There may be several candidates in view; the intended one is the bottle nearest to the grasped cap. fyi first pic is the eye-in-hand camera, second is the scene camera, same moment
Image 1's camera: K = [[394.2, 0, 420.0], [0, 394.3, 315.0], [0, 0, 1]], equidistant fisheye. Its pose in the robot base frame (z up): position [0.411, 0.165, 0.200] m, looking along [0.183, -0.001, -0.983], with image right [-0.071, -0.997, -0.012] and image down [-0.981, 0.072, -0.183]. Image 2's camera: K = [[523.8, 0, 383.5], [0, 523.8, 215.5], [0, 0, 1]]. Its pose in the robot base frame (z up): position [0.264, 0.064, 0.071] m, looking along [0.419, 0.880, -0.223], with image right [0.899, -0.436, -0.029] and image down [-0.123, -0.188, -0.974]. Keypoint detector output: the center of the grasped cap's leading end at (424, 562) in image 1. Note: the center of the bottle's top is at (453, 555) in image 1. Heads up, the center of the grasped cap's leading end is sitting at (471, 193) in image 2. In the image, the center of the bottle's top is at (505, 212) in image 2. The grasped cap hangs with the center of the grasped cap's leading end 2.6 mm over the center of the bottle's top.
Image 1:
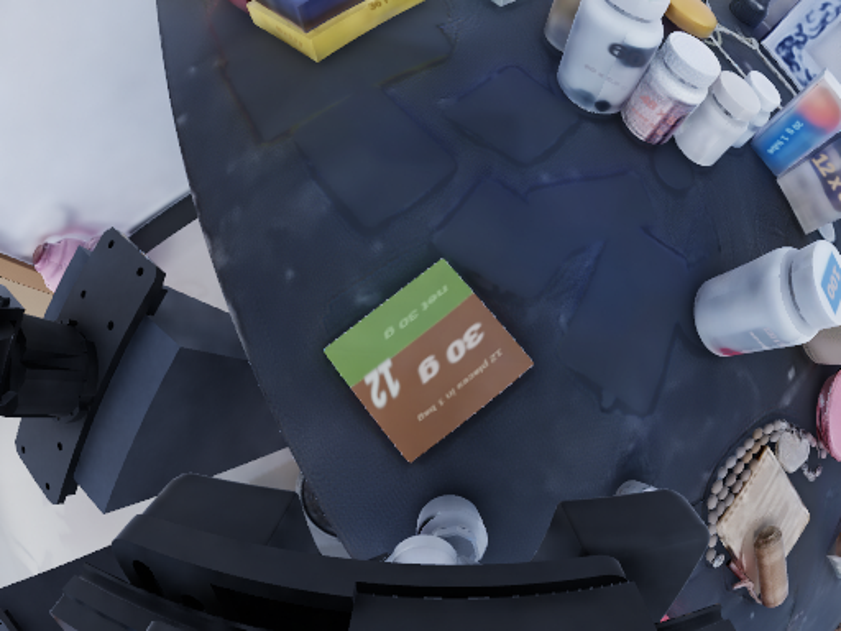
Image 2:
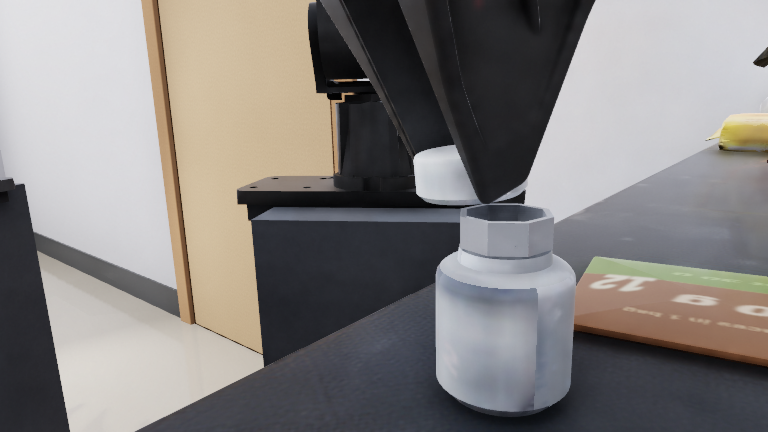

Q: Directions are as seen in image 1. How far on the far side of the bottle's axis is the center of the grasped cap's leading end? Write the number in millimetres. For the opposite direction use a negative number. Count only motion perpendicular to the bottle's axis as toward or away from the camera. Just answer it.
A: 0.9
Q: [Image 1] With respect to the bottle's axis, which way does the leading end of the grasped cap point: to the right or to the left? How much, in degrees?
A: 2 degrees right
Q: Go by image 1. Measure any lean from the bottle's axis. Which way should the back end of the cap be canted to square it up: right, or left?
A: It should be canted right.
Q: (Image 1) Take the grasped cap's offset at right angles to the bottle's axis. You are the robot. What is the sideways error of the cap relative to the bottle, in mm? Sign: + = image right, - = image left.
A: -11.9 mm
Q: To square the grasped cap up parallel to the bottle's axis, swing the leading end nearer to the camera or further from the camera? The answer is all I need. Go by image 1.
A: further
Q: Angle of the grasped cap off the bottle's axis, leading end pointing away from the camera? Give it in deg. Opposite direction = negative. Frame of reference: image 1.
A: -4
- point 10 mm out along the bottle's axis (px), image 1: (455, 565)
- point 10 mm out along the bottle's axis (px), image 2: (506, 169)
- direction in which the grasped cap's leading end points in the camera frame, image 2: [0.11, 0.97, 0.23]
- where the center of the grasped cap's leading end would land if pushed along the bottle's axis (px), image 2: (471, 204)
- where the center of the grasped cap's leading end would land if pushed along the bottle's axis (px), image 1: (424, 559)
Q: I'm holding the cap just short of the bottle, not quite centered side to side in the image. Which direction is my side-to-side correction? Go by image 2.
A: Rightward.
